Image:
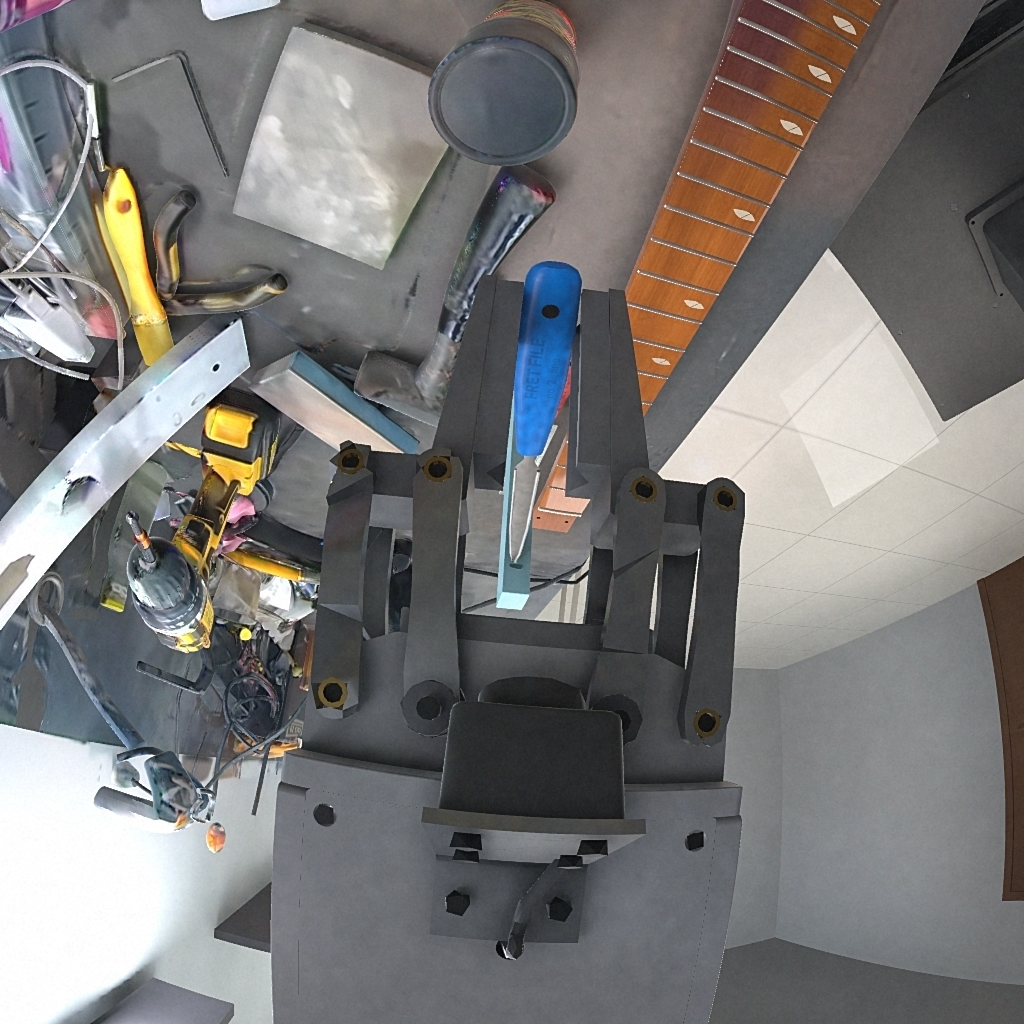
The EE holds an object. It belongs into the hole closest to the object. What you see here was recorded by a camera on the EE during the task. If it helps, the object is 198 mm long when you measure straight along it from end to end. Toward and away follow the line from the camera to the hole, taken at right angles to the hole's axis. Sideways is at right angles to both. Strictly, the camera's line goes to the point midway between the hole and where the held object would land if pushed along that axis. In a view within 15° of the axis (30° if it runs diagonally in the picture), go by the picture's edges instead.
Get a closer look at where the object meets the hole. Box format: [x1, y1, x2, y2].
[470, 510, 570, 610]
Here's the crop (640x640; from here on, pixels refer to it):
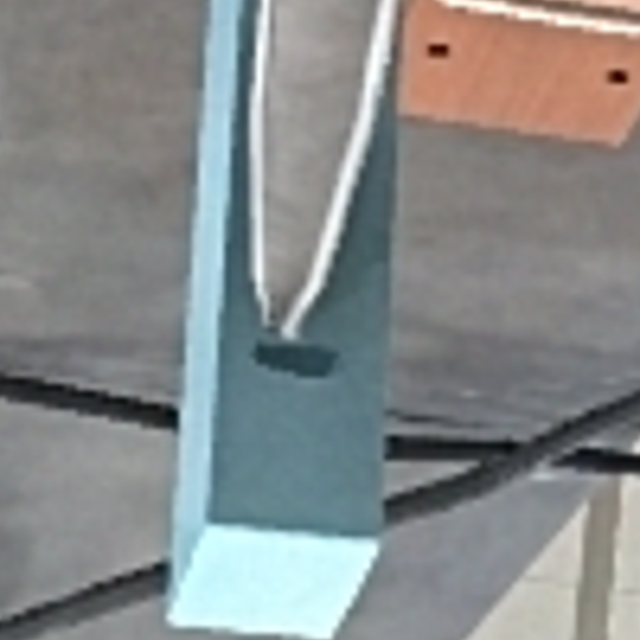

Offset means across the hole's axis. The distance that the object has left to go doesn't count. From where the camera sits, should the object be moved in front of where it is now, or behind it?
in front

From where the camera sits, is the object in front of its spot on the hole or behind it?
behind

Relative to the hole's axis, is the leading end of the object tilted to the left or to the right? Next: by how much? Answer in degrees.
right, 5°

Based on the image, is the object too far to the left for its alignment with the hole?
Yes

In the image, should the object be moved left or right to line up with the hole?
Right
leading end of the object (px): (282, 329)
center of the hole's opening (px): (298, 361)
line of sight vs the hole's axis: 24°
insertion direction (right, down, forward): [-0.14, 0.46, 0.87]
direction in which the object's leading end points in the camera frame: [-0.05, 0.48, 0.88]
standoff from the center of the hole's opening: 0.8 mm
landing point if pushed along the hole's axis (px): (281, 332)
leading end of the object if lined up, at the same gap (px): (299, 358)
